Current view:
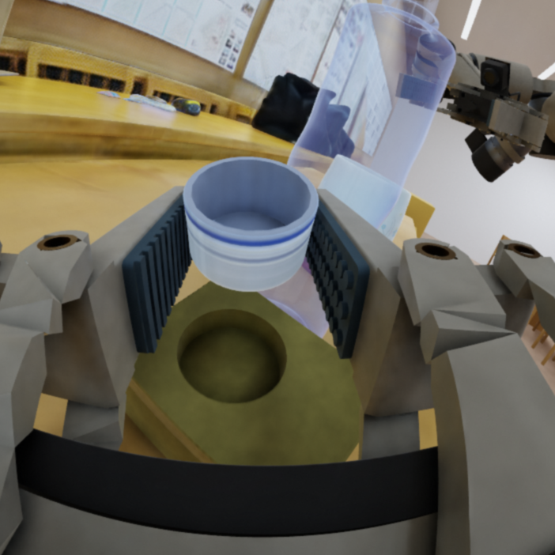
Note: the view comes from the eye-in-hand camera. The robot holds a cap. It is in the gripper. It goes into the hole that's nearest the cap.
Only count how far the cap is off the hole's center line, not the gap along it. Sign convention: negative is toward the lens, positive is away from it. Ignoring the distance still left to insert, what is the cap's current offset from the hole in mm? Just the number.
15
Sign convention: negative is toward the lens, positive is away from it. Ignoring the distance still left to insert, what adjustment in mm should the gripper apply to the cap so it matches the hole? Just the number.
-15
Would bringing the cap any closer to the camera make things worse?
No
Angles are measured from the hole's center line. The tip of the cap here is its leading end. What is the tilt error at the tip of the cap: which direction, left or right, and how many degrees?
Right, 3.4°
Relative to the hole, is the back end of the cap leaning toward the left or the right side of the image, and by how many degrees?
Toward the left side, 3.4 degrees
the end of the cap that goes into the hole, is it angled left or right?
right
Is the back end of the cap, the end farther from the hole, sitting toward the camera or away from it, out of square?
Toward the camera
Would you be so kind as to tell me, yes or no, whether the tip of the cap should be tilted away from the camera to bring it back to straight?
No
